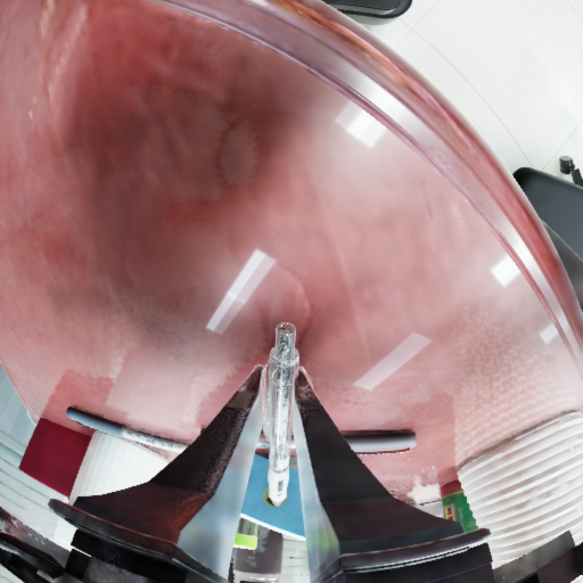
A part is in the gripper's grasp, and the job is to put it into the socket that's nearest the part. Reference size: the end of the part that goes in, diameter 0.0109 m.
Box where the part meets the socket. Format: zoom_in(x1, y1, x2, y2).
zoom_in(210, 450, 330, 570)
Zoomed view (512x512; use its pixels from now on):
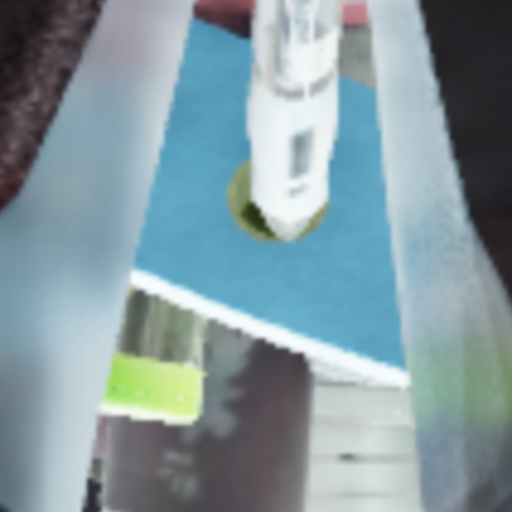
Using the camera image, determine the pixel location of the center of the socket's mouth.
(278, 197)
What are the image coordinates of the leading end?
(287, 231)
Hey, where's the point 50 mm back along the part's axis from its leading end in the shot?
(292, 92)
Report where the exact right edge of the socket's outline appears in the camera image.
(321, 198)
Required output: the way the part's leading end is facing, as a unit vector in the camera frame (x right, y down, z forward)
[-0.05, 0.90, 0.44]
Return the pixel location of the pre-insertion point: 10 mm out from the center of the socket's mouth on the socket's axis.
(279, 187)
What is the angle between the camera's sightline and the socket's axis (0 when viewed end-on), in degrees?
10 deg
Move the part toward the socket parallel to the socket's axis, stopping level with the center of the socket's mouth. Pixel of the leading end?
(286, 237)
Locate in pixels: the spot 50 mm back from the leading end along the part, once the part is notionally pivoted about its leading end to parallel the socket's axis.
(296, 177)
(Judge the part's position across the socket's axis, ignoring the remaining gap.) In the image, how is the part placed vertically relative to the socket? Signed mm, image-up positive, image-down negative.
-7 mm
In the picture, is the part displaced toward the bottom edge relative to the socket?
Yes
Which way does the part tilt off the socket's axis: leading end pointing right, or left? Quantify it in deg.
right, 1 deg
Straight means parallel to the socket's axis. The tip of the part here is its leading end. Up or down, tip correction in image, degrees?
Up 13°
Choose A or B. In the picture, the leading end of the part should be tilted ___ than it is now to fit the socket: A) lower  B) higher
B
